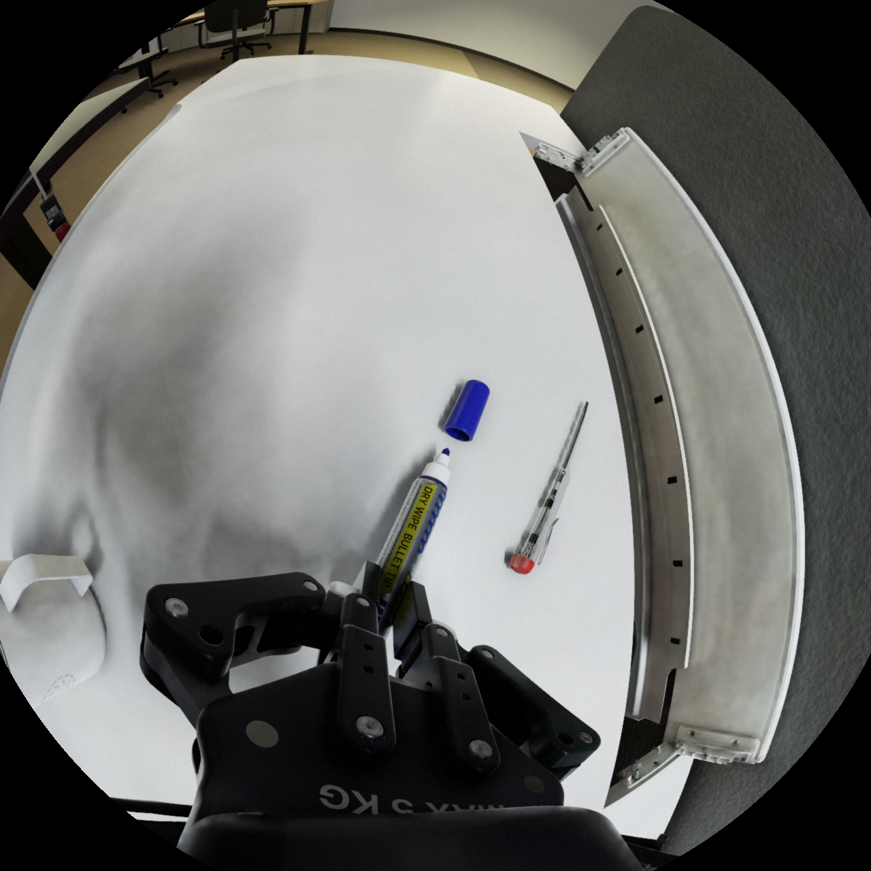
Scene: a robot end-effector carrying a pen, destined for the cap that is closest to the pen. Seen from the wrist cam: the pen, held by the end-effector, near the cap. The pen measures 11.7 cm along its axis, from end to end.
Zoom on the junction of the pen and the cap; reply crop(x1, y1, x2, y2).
crop(410, 410, 510, 510)
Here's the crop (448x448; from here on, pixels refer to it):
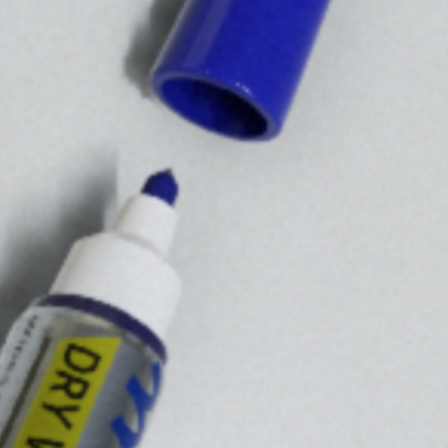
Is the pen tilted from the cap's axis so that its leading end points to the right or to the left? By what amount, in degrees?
Left, 1°
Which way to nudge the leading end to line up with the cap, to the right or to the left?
Right
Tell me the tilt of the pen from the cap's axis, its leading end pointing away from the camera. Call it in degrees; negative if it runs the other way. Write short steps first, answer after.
If it were straight, the pen would be seen about 71° from end-on
It's seen about 59° from end-on
Its tail end leans 71 - 59 = 12° nearer to the camera, so its leading end points further from the camera
Answer: 12
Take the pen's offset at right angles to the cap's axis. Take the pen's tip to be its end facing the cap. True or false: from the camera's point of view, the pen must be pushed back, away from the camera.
True
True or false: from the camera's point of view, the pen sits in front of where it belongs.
True
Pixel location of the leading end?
(170, 166)
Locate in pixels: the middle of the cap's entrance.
(214, 107)
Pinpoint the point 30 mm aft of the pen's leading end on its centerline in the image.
(84, 367)
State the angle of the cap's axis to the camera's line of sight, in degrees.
68°
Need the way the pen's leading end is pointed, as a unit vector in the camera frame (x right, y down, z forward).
[0.36, -0.77, 0.53]
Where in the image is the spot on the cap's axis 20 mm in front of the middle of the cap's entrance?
(156, 239)
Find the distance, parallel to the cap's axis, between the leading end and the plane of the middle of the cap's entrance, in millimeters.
12.2 mm
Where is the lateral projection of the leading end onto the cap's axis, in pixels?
(179, 187)
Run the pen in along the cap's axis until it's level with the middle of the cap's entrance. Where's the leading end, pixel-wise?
(206, 85)
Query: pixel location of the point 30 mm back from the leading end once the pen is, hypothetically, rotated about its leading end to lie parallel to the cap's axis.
(76, 379)
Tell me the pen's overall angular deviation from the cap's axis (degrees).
12°
